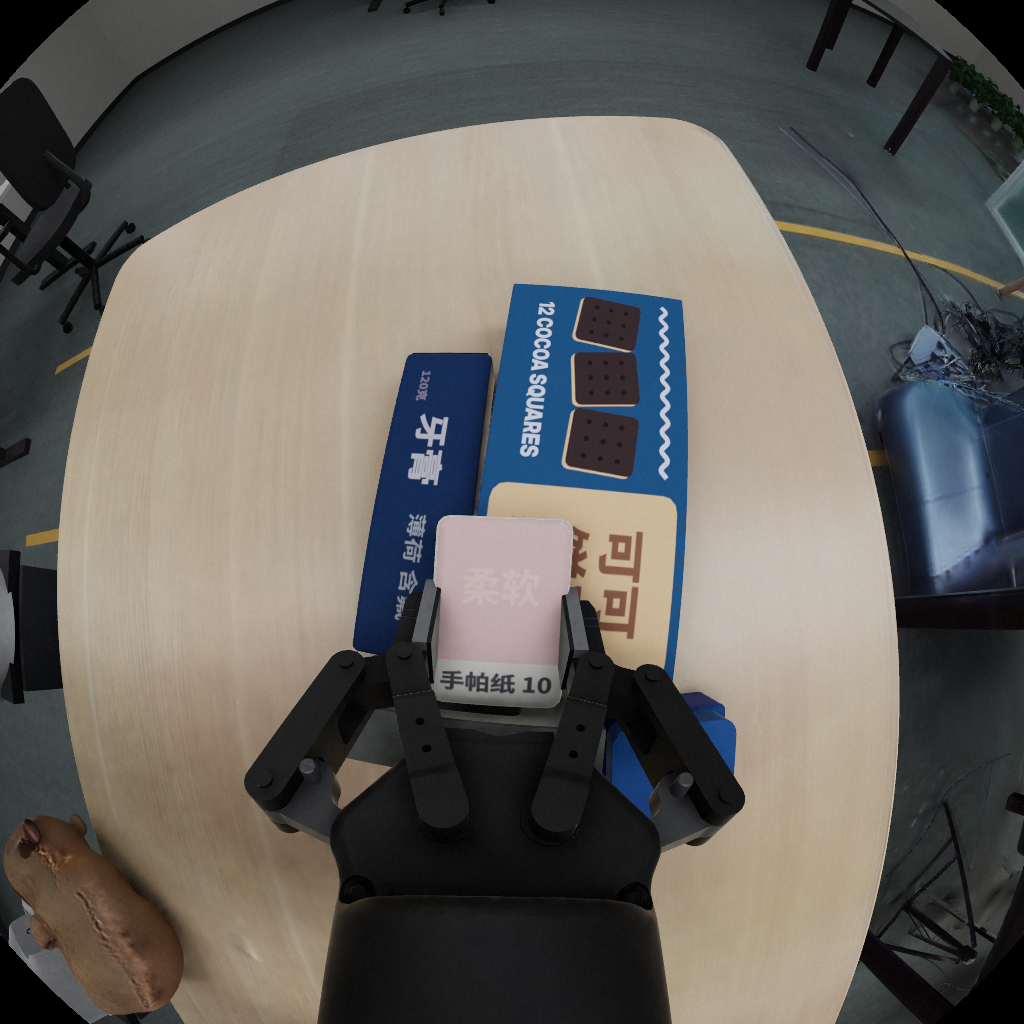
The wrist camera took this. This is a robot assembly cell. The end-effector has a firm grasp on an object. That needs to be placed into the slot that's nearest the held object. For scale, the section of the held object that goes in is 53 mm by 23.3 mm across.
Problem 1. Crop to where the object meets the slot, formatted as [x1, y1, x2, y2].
[230, 380, 650, 800]
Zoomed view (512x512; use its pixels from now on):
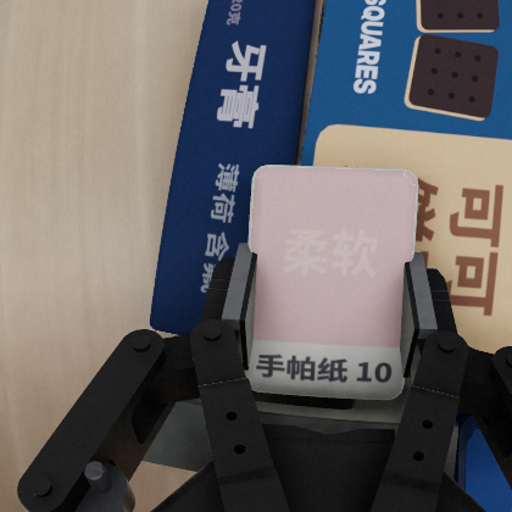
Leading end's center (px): (321, 392)
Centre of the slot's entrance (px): (277, 394)
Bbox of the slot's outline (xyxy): [190, 378, 358, 410]
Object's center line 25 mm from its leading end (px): (326, 320)
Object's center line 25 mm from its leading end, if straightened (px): (326, 320)
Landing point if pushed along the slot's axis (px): (321, 400)

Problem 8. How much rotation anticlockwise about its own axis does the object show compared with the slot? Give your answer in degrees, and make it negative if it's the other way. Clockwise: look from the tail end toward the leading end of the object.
7

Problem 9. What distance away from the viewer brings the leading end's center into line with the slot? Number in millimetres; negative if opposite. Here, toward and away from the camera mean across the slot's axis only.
4

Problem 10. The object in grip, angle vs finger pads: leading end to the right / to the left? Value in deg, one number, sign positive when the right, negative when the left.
-1

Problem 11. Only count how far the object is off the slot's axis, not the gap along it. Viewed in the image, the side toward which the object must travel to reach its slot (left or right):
Left
